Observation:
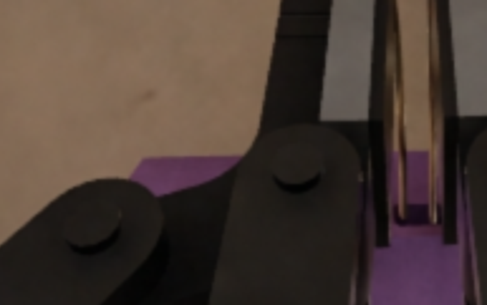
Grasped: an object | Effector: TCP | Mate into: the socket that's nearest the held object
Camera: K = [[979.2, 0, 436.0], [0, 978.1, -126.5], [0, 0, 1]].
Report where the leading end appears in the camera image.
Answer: (418, 217)

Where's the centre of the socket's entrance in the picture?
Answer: (419, 214)

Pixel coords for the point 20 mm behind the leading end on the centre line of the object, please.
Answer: (411, 86)

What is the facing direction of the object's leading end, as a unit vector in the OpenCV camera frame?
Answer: [0.05, 0.99, 0.13]

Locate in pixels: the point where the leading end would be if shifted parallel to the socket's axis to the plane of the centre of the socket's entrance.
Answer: (418, 223)

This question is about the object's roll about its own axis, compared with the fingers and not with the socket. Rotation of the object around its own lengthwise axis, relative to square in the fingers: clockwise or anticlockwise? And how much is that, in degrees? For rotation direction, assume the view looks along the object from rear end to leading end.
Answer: Can't tell exactly from this view: probably between 23° clockwise and 6° anticlockwise. A closer look or another angle would help.

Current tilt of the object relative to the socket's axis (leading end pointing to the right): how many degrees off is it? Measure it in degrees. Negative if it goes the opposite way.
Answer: 1

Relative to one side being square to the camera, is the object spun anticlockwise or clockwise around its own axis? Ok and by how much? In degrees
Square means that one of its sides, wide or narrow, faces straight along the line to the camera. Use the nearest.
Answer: Hard to tell from this view: somewhere between 9° clockwise and 19° anticlockwise. A closer look or another angle would help.

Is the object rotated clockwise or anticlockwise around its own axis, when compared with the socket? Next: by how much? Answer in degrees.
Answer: Hard to tell from this view: somewhere between 13° clockwise and 15° anticlockwise. I'd look again from closer, or from another side.

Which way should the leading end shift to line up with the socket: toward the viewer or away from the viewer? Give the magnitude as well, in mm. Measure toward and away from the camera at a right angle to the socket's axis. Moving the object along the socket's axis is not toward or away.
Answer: away, 3 mm
